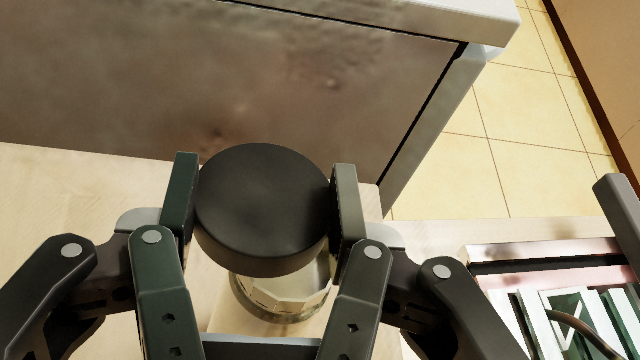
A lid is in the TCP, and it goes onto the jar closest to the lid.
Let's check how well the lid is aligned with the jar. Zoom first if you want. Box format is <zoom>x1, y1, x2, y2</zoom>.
<zoom>30, 0, 390, 360</zoom>
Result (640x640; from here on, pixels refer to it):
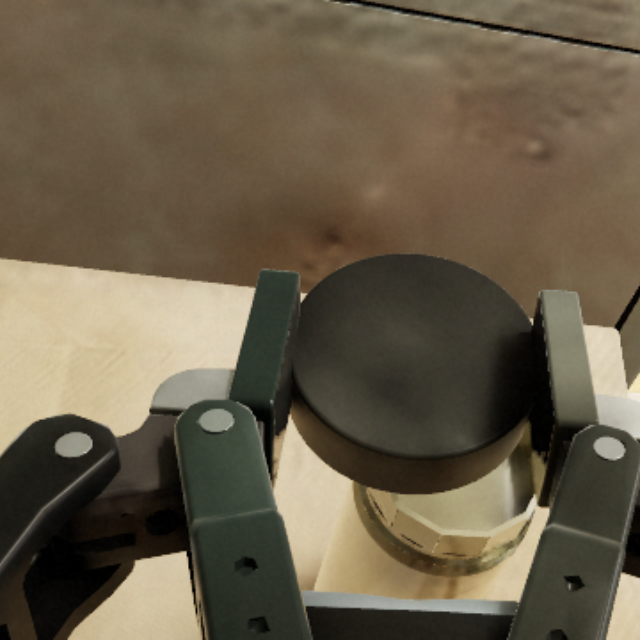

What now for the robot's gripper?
Tilt the lid's tail end 5° to the right, pivoting on its lower end. Move the lid 15.5 mm to the right and 12.1 mm away from the viewer. Then push it straight on.

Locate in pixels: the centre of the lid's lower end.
(410, 387)

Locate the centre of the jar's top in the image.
(462, 453)

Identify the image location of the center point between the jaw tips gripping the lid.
(418, 314)

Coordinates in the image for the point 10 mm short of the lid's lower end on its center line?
(416, 357)

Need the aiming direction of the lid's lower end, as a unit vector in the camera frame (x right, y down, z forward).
[-0.18, 0.61, 0.77]

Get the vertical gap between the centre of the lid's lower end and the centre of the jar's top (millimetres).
34.7 mm

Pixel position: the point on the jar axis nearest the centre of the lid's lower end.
(501, 372)

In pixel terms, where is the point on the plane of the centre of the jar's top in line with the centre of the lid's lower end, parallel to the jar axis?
(380, 470)

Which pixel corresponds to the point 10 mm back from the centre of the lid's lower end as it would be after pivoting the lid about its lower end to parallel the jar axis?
(420, 359)
